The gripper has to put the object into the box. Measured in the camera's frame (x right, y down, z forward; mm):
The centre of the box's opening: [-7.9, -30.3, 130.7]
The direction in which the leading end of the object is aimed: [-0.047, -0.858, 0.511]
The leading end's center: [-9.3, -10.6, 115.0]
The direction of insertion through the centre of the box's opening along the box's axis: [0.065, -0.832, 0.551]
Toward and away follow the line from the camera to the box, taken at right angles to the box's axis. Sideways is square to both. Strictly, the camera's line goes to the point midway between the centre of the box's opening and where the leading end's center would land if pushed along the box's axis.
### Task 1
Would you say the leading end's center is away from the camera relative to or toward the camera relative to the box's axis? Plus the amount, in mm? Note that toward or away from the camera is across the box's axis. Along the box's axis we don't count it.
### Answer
2 mm toward
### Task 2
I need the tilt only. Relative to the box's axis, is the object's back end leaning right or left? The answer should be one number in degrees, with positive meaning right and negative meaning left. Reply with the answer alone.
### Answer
7
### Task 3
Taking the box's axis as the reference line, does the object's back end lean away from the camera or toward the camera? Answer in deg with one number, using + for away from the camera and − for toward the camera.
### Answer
2
